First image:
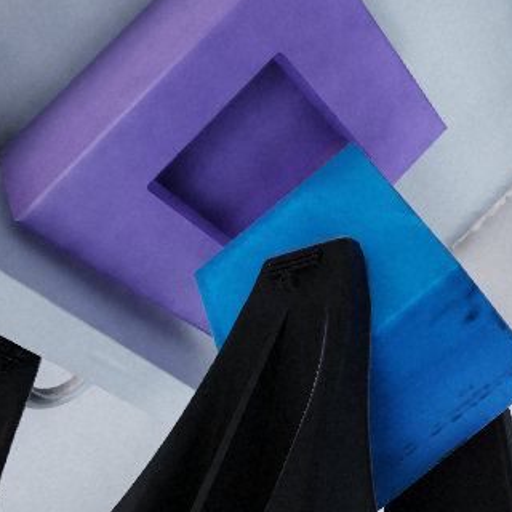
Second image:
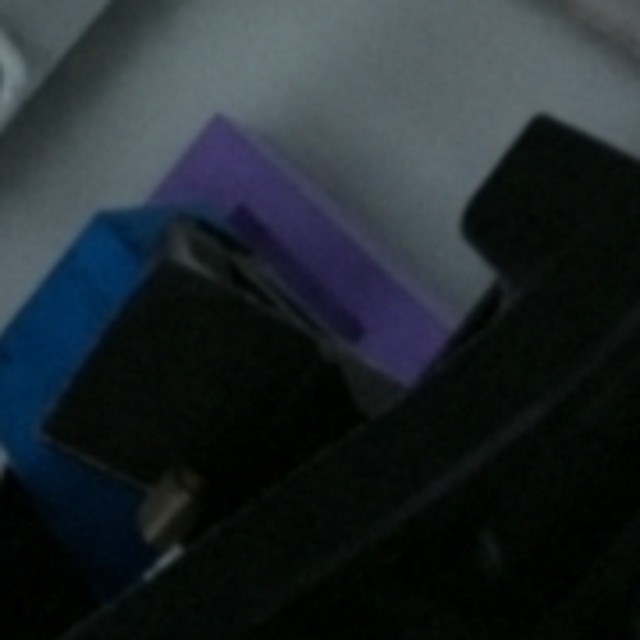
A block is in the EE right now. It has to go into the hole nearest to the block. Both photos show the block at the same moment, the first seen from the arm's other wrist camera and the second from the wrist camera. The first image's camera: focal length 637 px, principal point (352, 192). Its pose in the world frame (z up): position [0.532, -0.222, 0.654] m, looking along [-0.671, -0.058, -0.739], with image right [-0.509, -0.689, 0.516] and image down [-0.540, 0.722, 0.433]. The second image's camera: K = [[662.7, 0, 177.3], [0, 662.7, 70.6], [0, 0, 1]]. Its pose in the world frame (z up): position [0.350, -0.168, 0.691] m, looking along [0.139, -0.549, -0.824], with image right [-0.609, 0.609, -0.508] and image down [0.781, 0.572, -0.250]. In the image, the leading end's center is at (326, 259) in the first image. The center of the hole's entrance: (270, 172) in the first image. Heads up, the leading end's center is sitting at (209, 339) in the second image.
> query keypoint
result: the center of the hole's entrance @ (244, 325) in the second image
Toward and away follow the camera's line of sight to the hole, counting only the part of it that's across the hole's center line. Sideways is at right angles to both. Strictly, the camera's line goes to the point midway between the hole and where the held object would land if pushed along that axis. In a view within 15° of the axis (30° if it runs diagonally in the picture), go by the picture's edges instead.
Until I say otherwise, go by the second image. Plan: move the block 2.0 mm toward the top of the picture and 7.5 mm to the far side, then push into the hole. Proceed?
No. Swing the block's back end 8.6° toward the top of the picture and 2.6° to the far side, pivoting on its leading end. Then make that move, and slide it straight in.
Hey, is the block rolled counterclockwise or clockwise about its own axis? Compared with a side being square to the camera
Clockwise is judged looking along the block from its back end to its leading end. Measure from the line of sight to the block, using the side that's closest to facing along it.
Counterclockwise
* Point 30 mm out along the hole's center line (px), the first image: (319, 220)
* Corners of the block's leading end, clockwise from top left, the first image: (190, 272), (351, 138), (441, 249), (306, 359)
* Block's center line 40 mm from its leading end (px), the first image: (396, 375)
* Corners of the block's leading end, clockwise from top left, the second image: (202, 196), (351, 350), (216, 493), (91, 330)
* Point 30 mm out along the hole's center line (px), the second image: (194, 333)
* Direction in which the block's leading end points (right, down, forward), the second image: [0.44, 0.12, 0.89]
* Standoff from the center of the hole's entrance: 36.5 mm
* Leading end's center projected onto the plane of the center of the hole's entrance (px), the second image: (269, 329)
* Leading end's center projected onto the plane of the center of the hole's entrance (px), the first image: (266, 196)
